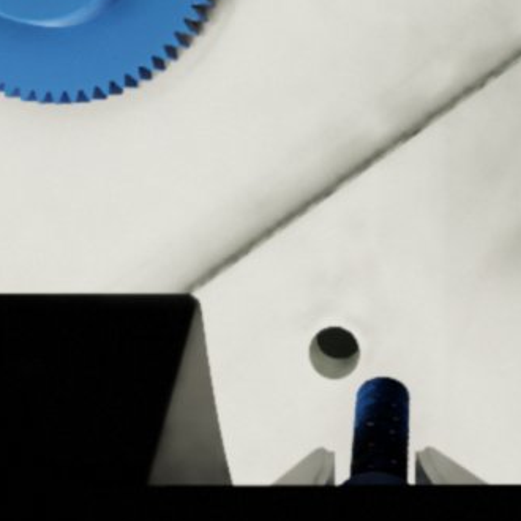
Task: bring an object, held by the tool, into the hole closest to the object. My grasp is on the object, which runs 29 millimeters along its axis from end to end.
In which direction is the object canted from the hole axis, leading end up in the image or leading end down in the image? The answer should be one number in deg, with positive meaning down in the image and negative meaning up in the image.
-28.0
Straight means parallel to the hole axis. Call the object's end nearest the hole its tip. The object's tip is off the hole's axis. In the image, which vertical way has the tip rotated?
Up
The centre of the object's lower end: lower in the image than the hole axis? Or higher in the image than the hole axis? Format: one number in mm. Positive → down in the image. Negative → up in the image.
0.1
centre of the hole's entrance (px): x=334, y=352
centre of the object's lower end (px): x=383, y=395
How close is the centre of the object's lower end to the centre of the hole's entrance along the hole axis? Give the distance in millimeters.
Can't tell exactly when looking along the axis: probably 19 to 41 mm. A look from the side would help.
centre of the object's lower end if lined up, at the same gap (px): x=323, y=394
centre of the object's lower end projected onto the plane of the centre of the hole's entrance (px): x=386, y=353
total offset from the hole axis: 9.1 mm
